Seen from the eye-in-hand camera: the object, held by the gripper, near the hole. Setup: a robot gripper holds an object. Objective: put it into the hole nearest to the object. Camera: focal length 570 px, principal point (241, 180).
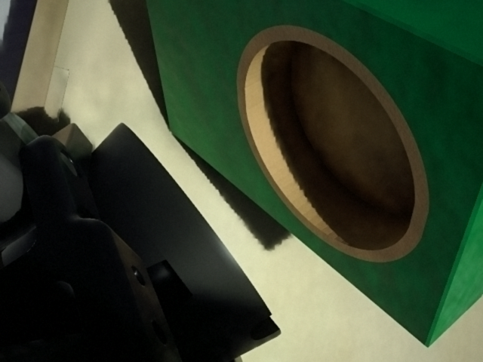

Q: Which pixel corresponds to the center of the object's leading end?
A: (199, 228)

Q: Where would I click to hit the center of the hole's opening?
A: (319, 151)

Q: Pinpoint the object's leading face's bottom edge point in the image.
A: (277, 332)

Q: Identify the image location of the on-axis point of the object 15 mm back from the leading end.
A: (148, 267)

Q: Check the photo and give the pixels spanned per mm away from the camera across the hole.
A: 2.0

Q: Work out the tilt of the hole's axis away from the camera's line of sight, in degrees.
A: 57°

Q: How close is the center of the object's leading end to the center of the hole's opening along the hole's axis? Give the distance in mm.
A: 41.1 mm

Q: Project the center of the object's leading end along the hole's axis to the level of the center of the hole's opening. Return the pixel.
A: (320, 150)

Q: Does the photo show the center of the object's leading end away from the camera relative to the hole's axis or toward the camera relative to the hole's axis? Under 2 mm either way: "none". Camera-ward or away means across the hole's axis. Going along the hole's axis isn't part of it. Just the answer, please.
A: none

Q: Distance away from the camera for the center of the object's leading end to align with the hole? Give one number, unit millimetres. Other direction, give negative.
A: 0.8

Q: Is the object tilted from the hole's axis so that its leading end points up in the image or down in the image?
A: up

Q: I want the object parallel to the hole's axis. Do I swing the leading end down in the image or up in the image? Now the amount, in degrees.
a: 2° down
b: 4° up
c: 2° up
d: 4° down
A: d

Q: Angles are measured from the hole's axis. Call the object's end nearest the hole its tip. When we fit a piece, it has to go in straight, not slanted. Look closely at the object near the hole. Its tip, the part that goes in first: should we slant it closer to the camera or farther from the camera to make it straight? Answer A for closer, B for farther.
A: B

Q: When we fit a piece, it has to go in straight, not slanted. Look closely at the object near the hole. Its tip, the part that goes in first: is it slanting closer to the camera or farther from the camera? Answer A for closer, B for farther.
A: A
